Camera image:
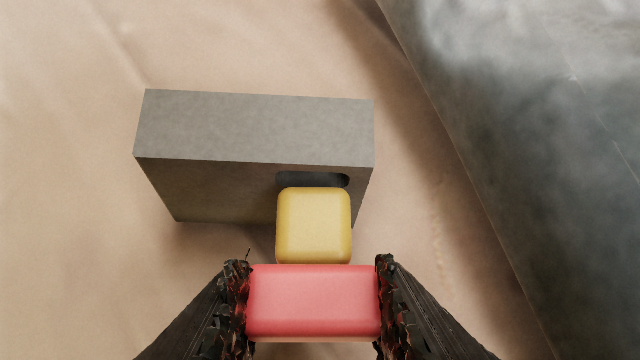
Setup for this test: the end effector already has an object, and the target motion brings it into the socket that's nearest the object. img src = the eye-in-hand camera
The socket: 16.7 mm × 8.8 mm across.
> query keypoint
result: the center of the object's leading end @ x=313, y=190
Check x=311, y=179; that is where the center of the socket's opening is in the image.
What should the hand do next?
Swing the object's rear end 3.9° away from the camera, pivoting on its leading end. Shift the object 0.0018 m towards the camera. Then push it straight in.
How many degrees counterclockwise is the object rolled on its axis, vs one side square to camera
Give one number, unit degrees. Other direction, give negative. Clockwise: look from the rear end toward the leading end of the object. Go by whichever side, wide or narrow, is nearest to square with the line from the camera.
-0.5
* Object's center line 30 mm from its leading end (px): x=313, y=327
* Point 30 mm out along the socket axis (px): x=307, y=318
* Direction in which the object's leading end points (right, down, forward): [-0.01, -0.88, 0.47]
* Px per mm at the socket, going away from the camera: 1.9
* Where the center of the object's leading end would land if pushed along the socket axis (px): x=313, y=183
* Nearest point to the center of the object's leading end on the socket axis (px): x=311, y=187
